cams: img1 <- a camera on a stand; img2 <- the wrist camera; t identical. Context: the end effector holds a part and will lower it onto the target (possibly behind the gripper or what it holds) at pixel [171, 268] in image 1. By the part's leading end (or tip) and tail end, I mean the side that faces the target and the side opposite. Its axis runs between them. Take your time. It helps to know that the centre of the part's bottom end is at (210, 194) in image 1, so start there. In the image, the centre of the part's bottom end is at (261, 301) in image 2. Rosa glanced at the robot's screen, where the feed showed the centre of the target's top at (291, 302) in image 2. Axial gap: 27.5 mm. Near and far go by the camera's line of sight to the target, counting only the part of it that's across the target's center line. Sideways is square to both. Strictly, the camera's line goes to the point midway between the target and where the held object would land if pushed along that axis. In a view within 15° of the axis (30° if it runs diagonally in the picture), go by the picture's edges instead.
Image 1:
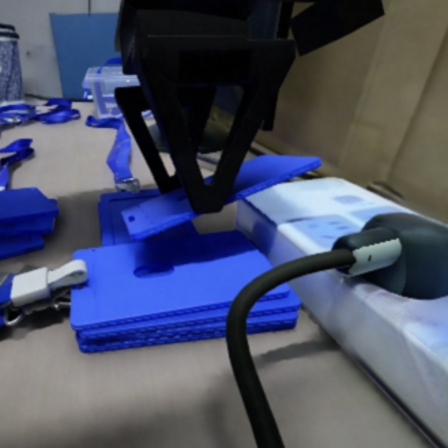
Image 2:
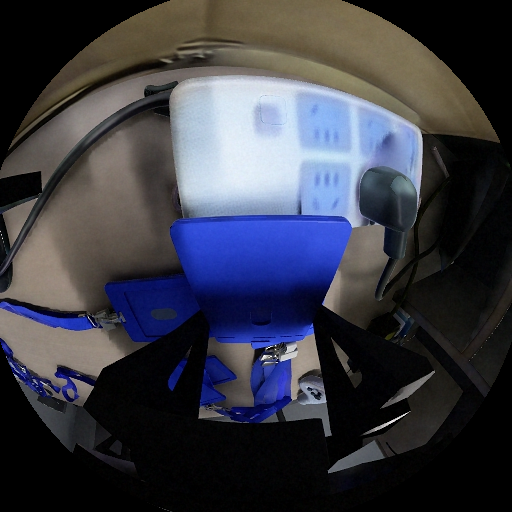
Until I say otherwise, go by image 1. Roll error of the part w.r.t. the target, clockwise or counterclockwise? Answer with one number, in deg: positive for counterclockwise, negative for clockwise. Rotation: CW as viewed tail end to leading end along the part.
1.8

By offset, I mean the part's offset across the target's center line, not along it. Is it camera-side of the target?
No.

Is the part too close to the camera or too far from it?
Too far

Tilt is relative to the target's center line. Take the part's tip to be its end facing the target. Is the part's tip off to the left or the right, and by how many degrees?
The right, 18.5°

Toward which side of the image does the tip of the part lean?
Right

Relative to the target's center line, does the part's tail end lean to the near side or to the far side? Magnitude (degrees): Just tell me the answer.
Far side, 8.5°

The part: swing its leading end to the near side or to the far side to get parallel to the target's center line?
Far side
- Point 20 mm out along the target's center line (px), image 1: (170, 236)
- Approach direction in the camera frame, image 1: [0.03, 0.86, 0.51]
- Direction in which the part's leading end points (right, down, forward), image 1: [0.34, 0.88, 0.34]
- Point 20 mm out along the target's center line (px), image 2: (301, 319)
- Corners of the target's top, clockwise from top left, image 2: (246, 245), (338, 235), (315, 333), (251, 350)
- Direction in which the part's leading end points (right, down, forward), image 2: [-0.02, -0.68, 0.73]
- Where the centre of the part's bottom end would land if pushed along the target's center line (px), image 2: (250, 275)
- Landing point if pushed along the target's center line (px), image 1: (208, 234)

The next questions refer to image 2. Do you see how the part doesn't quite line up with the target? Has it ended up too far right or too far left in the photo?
It's ended up too far left.

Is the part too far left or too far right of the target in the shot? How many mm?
Left, 17.4 mm
